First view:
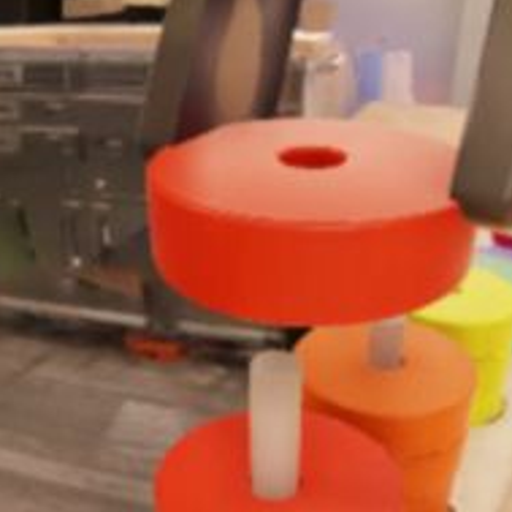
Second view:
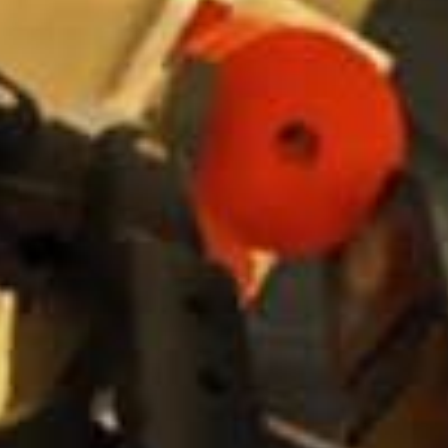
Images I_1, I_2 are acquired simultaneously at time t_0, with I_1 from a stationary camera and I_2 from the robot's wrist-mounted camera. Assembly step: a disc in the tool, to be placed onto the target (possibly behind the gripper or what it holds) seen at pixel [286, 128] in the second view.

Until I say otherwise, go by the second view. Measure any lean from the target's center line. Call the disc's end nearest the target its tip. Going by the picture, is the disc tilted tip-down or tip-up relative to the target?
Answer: tip-down
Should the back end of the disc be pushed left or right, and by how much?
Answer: Left, 2°
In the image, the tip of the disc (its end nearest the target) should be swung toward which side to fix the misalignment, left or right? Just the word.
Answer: right
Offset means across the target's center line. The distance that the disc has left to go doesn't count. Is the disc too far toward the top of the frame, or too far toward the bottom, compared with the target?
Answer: Too far toward the top
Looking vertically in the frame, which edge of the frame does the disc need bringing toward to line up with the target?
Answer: The bottom edge
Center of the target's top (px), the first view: (276, 362)
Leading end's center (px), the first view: (313, 242)
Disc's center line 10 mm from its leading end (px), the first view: (315, 159)
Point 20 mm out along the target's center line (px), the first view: (281, 213)
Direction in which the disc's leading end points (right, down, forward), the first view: [-0.06, 0.90, 0.43]
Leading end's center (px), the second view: (282, 136)
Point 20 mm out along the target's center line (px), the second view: (307, 148)
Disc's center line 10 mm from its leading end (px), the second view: (295, 142)
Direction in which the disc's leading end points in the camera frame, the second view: [-0.09, -0.17, 0.98]
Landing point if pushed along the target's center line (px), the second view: (266, 120)
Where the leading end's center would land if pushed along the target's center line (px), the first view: (306, 369)
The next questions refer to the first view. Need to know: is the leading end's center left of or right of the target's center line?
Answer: Right
